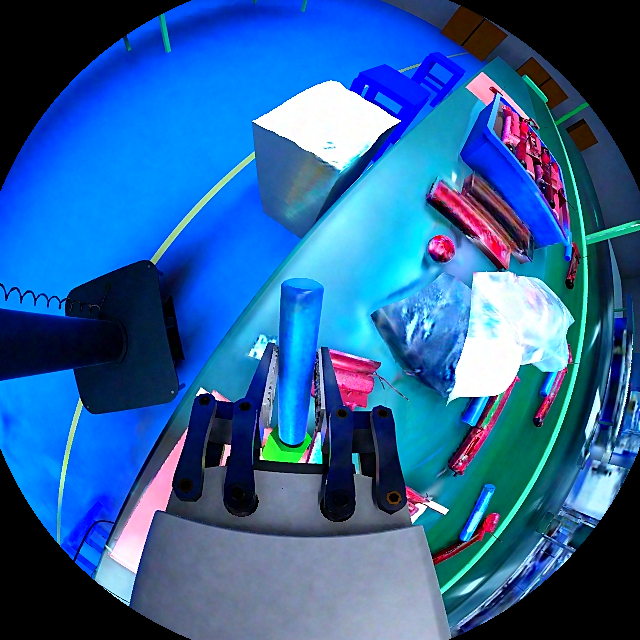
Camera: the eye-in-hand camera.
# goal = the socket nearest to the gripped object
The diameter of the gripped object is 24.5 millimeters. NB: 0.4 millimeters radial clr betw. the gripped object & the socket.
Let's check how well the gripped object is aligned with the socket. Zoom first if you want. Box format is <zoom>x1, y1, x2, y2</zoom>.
<zoom>260, 360, 370, 470</zoom>
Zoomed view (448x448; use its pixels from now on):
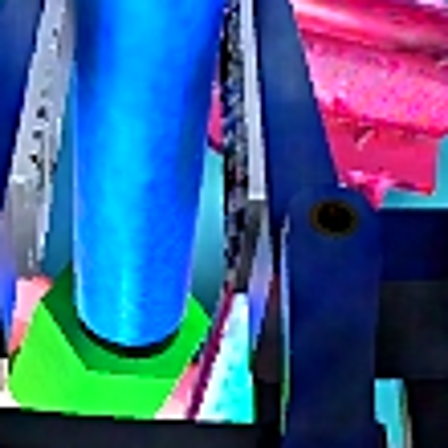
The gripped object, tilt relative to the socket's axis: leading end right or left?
Right
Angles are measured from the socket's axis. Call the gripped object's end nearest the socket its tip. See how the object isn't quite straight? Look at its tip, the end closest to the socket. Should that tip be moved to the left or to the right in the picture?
Left
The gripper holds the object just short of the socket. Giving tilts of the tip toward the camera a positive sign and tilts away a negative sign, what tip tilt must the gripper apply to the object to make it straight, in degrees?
+5.7°
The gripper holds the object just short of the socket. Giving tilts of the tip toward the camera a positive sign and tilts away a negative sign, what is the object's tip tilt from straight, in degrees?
-5.7°
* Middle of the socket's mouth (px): (127, 312)
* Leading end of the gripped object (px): (131, 304)
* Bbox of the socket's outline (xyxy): [72, 267, 181, 359]
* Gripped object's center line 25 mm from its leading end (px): (135, 237)
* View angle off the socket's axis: 37.7 degrees
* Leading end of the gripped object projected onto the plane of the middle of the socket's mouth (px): (127, 313)
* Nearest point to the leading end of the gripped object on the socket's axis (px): (131, 303)
